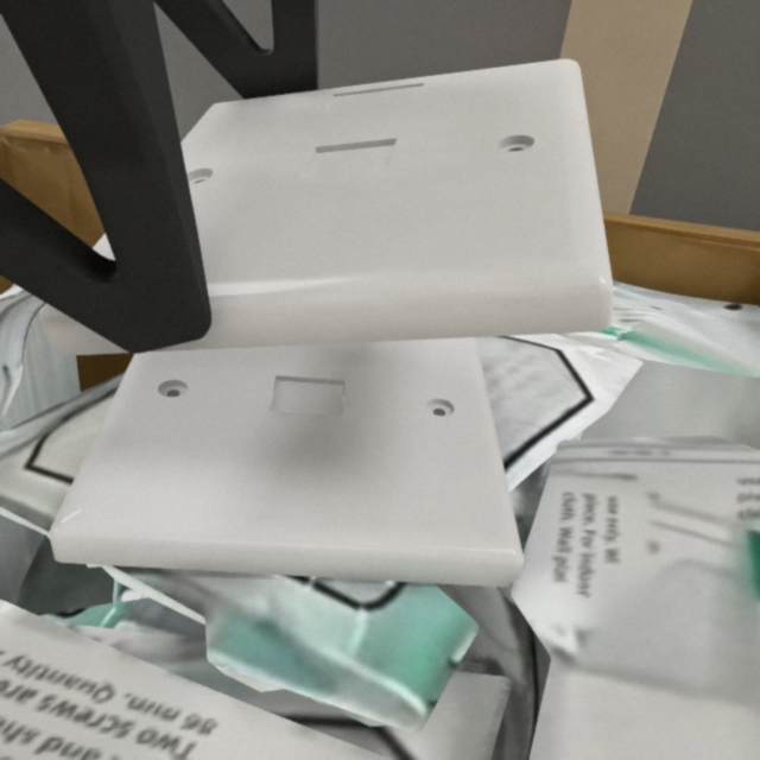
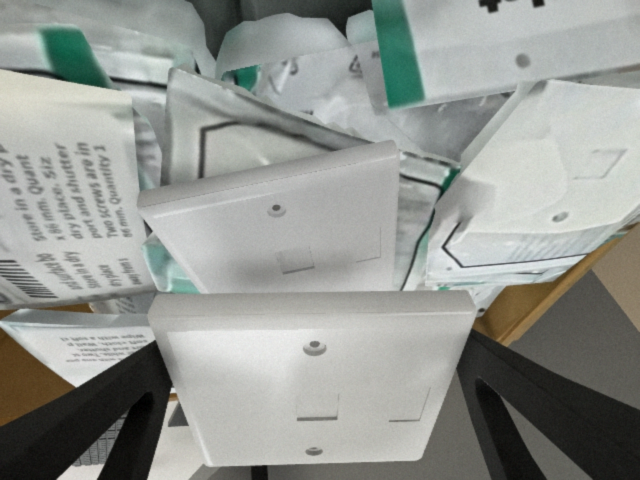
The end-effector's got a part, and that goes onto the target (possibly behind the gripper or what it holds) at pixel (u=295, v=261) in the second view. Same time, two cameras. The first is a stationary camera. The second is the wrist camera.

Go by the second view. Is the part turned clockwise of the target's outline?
Yes.
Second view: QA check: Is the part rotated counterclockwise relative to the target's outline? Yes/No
No
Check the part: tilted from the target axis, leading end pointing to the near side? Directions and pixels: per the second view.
no
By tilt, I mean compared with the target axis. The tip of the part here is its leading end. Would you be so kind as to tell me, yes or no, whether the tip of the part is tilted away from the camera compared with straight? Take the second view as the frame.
Yes
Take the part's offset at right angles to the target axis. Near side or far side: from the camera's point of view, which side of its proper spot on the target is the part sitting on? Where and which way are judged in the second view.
Far side
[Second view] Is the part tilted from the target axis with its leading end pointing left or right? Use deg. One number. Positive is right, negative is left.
6.7
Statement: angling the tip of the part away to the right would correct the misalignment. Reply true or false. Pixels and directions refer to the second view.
false
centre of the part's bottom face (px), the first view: [357, 203]
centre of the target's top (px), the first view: [307, 394]
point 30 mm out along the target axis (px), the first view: [312, 278]
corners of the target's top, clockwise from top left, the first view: [162, 293], [469, 315], [520, 541], [54, 516]
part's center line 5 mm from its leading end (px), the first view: [352, 180]
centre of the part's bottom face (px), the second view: [313, 383]
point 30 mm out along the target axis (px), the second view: [305, 327]
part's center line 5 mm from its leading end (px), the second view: [314, 396]
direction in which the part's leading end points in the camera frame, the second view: [-0.03, -0.59, 0.80]
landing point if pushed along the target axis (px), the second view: [296, 272]
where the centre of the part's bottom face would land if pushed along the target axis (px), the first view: [342, 398]
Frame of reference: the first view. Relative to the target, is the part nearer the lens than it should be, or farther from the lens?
Nearer
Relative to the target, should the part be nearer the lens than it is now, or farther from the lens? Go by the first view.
Farther
